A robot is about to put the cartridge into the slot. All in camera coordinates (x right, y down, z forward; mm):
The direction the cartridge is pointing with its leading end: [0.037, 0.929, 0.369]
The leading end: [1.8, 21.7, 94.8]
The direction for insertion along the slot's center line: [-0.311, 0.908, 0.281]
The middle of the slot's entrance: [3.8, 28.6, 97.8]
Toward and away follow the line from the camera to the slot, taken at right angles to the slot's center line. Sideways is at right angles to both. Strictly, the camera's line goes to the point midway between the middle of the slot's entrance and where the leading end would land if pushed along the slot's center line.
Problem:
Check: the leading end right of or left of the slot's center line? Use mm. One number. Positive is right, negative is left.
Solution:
-3.9
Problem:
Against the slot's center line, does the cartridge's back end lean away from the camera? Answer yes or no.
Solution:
No
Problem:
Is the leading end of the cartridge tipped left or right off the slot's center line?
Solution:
Right
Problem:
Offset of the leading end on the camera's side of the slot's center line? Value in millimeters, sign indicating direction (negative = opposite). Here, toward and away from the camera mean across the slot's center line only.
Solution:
1.8
